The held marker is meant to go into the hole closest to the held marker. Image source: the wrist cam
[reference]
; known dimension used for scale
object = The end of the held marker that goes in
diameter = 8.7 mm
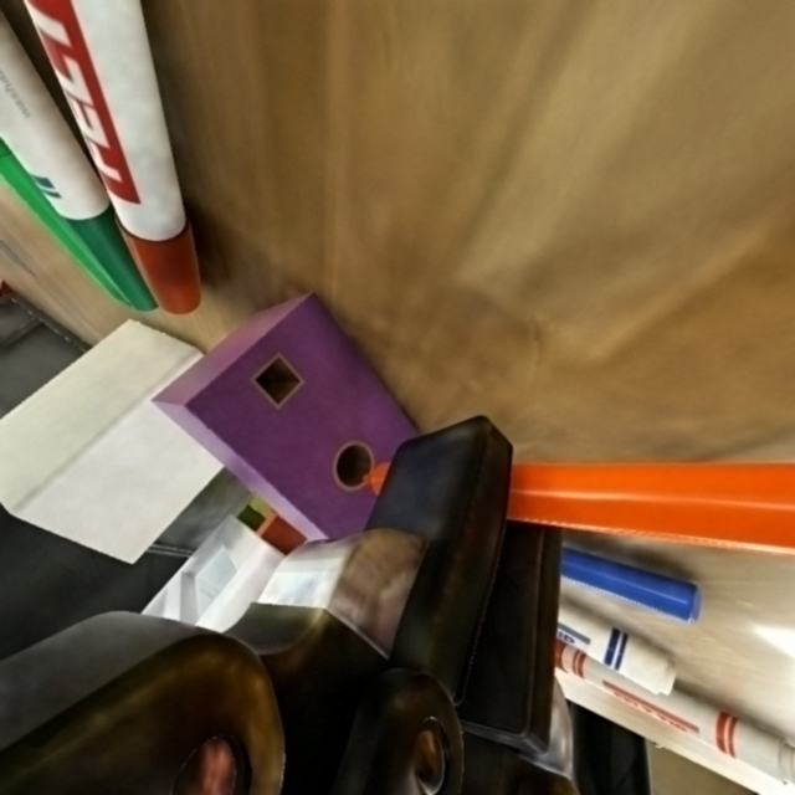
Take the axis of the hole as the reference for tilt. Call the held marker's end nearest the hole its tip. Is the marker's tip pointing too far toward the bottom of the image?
Yes

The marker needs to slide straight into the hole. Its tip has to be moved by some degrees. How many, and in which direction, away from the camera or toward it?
7 degrees, toward the camera.

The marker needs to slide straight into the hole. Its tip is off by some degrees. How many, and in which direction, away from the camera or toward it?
7 degrees, away from the camera.

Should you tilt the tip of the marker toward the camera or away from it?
toward

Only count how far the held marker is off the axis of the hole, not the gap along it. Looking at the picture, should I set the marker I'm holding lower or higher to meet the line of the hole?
higher

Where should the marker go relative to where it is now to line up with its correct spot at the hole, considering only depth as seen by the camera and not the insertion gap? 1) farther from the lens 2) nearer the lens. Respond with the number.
2

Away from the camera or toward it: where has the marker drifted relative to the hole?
Away from it
